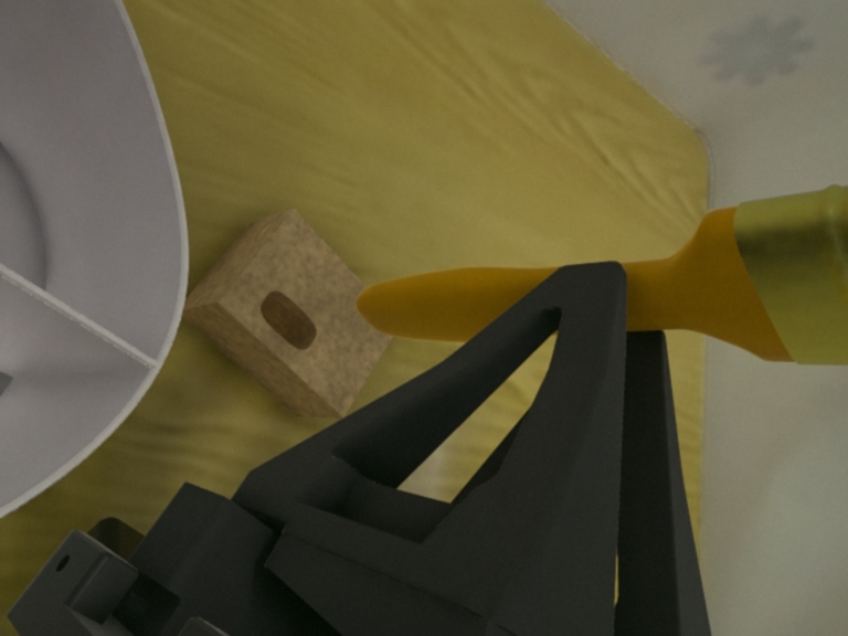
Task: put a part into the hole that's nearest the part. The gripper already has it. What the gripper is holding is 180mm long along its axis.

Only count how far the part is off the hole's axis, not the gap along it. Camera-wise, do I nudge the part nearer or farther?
nearer
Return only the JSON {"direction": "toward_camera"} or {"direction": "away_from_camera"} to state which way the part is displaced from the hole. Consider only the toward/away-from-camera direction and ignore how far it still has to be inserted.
{"direction": "away_from_camera"}
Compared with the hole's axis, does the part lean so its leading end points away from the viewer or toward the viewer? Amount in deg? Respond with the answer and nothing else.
away, 1 degree
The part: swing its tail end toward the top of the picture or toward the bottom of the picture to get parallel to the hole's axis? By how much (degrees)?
up, 3 degrees
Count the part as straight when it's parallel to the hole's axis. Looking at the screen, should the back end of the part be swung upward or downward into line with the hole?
upward
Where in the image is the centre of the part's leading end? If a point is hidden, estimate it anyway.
(366, 312)
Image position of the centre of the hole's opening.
(289, 320)
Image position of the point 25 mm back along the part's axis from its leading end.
(422, 309)
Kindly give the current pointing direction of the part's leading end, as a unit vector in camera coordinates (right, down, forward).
[-0.67, 0.03, 0.74]
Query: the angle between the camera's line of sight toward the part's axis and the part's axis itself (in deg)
37 degrees
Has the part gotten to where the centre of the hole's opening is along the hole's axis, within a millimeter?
no
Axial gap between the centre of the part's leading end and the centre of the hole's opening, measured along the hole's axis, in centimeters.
3.27 cm
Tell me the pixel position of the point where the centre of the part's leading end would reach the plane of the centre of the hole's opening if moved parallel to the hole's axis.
(306, 321)
